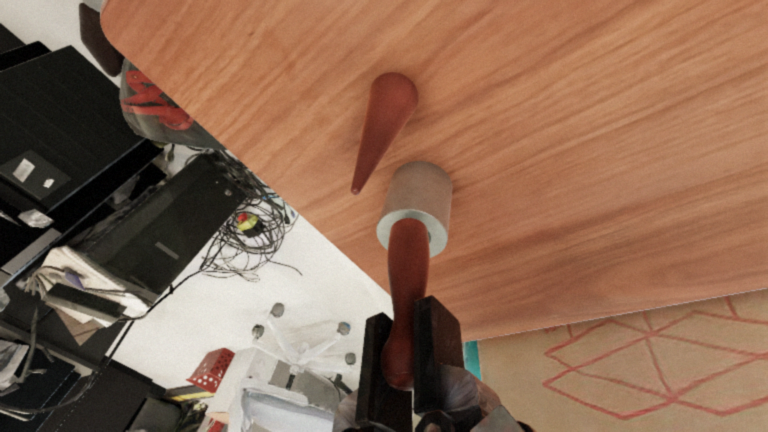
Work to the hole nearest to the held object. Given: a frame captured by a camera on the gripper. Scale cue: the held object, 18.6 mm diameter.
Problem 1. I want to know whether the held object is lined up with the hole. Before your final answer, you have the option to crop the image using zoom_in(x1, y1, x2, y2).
zoom_in(270, 160, 520, 410)
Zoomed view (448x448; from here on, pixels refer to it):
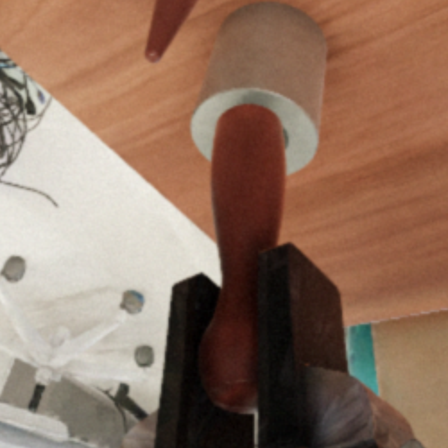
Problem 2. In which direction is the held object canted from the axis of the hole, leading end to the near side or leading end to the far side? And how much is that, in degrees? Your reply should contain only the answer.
Far side, 3°
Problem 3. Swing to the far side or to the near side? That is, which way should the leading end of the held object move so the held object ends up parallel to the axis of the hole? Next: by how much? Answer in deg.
Near side, 3°
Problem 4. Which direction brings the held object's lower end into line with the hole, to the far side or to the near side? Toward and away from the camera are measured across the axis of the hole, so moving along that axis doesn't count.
Far side
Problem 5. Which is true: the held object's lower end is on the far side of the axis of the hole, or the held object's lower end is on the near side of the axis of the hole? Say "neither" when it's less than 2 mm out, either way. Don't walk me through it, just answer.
Near side
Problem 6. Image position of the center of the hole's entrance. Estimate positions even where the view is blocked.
(252, 137)
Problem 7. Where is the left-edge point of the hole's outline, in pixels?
(217, 130)
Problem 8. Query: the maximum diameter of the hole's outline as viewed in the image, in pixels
71 px
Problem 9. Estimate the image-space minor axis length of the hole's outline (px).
49 px
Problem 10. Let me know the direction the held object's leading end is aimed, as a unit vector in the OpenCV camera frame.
[0.06, -0.66, 0.75]
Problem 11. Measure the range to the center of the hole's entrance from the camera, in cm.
18.0 cm
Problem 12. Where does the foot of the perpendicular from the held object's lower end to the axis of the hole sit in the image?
(248, 157)
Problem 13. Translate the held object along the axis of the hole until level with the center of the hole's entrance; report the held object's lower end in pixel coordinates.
(253, 107)
